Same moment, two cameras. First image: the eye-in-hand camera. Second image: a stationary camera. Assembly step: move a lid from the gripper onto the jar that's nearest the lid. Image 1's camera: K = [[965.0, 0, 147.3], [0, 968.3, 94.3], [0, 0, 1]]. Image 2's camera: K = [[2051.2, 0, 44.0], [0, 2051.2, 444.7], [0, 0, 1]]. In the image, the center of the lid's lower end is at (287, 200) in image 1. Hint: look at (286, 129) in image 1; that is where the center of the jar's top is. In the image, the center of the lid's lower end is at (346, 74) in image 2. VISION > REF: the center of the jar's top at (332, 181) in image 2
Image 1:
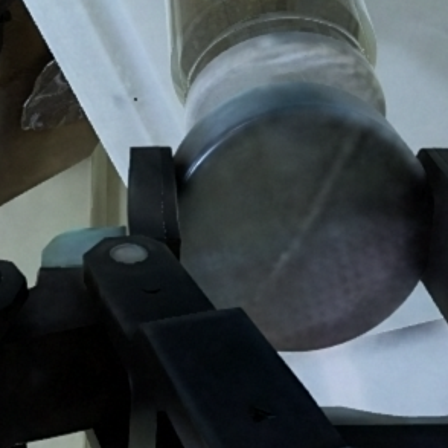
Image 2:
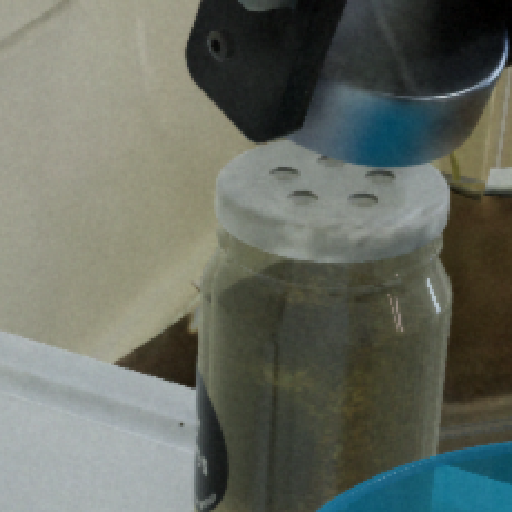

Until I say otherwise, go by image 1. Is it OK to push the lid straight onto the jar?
No. Swing the lid's rear end 5.3° left and 21.4° away from the camera, pivoting on its leading end. Shift the lid 2.2 mm right. Then push it straight on.
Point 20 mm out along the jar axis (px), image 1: (301, 206)
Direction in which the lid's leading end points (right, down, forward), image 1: [-0.03, -0.31, 0.95]
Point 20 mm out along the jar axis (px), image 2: (340, 66)
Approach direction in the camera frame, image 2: [0.01, 0.85, 0.53]
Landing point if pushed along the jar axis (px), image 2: (339, 176)
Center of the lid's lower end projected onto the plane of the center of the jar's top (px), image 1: (274, 131)
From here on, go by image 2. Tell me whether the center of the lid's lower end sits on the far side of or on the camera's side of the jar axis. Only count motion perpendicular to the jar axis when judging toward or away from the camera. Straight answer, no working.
Far side
